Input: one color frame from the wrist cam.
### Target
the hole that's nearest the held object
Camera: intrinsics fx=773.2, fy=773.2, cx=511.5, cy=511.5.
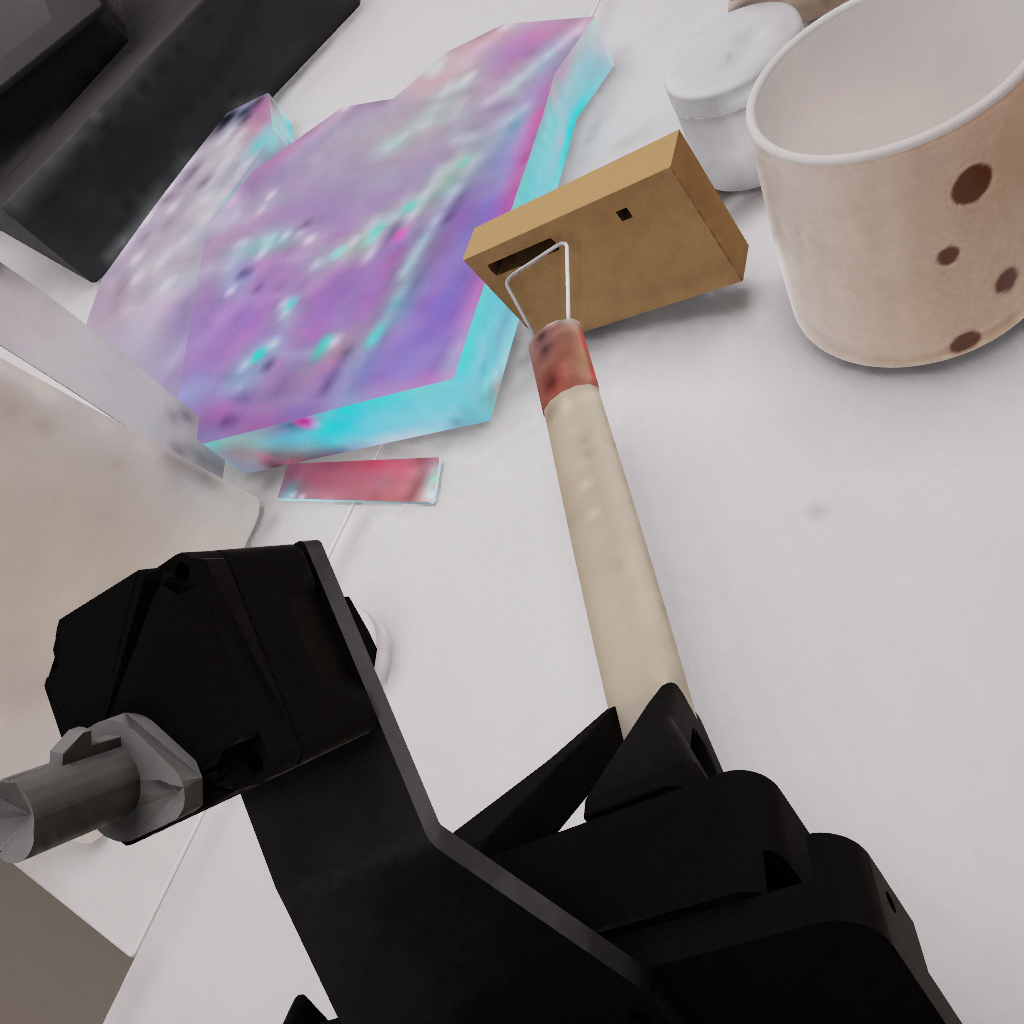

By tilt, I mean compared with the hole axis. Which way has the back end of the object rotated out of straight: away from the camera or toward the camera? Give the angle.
Toward the camera, 17°
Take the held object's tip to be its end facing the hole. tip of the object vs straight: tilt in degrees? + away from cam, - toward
+17°
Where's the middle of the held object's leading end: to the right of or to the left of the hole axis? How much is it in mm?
right, 5.1 mm
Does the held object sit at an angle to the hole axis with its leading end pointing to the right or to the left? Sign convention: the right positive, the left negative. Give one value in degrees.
-18
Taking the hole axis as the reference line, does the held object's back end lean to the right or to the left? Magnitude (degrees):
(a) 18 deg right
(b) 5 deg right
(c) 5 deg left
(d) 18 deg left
a
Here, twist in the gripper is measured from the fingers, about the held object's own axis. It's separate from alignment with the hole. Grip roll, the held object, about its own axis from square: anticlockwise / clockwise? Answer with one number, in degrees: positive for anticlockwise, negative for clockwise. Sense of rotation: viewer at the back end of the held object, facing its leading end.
-2
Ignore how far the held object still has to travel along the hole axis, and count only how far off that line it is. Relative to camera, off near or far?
Near
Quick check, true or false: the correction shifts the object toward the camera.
False
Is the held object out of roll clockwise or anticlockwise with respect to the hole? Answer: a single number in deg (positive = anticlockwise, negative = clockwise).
-4
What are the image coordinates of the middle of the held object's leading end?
[534, 258]
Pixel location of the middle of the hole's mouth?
[522, 257]
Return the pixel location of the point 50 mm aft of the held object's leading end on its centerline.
[553, 333]
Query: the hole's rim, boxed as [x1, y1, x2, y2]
[486, 237, 561, 276]
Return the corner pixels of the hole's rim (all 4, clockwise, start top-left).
[486, 265], [551, 237], [561, 249], [496, 276]
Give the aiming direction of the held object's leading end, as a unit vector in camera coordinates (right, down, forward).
[-0.13, -0.77, 0.62]
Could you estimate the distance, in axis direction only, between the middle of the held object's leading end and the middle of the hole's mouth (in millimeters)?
6.2 mm
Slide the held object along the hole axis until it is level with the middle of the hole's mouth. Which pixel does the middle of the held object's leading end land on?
[537, 248]
